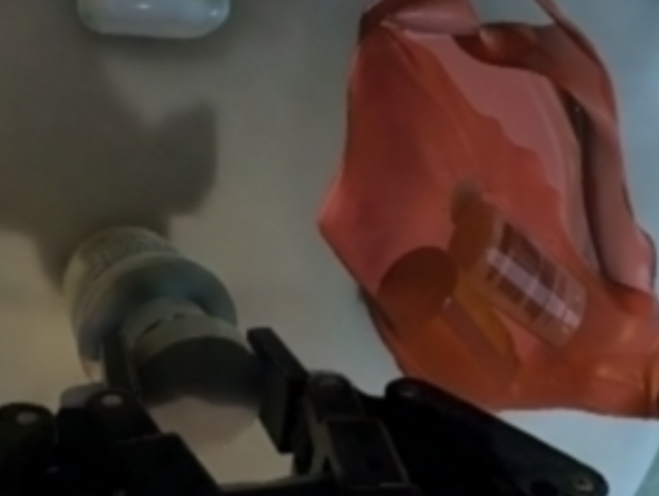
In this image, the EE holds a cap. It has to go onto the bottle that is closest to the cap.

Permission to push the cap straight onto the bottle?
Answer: No. Swing the cap's back end 5 deg right and 7 deg up in the image, pivoting on its leading end. Then push it straight on.
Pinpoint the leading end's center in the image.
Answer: (189, 376)
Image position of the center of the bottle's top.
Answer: (179, 363)
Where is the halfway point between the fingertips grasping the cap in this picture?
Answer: (184, 360)
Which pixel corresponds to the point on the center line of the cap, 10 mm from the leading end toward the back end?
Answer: (196, 395)
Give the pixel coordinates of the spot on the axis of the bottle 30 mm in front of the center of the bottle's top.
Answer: (211, 407)
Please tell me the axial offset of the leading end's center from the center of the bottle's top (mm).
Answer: 7.2
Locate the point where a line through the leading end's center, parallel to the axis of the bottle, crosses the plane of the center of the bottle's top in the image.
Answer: (182, 367)
